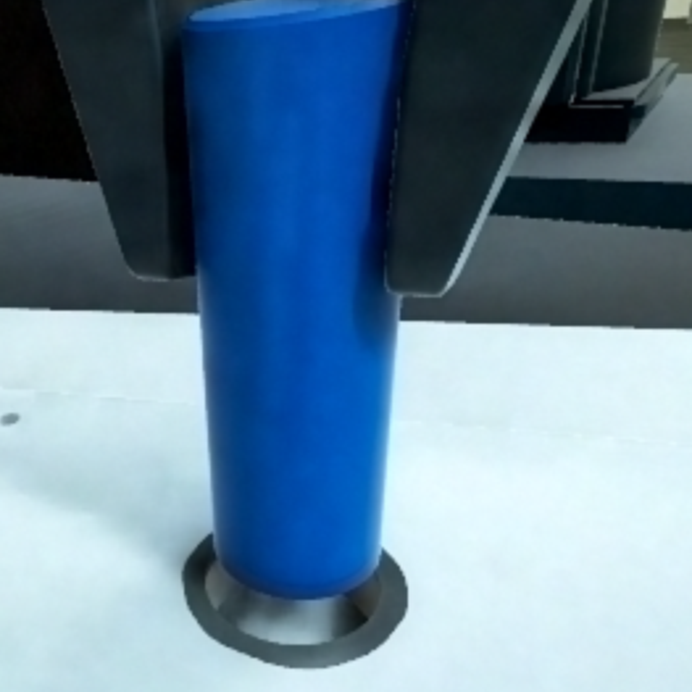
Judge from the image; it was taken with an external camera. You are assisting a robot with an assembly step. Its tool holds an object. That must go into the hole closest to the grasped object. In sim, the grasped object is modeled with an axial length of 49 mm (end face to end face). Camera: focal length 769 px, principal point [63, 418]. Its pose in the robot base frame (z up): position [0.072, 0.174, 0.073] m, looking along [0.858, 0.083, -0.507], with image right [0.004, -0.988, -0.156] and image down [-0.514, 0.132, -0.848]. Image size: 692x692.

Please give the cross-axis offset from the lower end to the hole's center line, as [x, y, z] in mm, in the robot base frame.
[-1.6, 0.9, 0.0]
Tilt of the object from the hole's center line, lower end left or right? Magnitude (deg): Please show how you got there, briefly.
Lower end at [294, 546]
30 mm back along its center line: [295, 267]
If it were straight, that would be at [293, 266]
The difference has a component of 1.7 px right
At about 12.81 px/mm, that's 1.7 / 12.81 = 0.1 mm
Its rear end leans asin(0.1 / 30) = 0° that way
Final answer: 0 degrees
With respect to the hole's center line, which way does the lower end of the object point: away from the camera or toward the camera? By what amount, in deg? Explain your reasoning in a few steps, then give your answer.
If it were straight, the object would be seen about 49° from end-on
It's seen about 48° from end-on
Its rear end leans 49 - 48 = 1° toward the camera, so its lower end points away from the camera
Final answer: Away, 1 degree
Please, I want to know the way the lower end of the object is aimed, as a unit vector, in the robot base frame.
[0.01, 0.00, -1.00]
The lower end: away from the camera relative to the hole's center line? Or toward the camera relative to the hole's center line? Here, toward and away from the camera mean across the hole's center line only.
Away
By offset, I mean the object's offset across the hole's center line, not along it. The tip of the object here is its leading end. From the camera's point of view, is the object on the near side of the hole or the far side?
The far side.
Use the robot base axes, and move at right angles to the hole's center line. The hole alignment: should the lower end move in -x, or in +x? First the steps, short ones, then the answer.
Move right ≈ -0.5 mm, along [-0.24, -0.97, 0.00]
Move away from the camera ≈ -1.7 mm, along [0.97, -0.24, 0.00]
x: -0.5 × -0.24 + -1.7 × 0.97 = -1.5 mm
Final answer: -x
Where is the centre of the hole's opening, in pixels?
[290, 580]
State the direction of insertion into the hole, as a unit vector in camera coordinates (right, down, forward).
[0.16, 0.85, 0.51]
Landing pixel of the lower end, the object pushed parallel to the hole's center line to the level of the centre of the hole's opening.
[294, 568]
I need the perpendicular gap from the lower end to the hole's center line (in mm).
1.8 mm
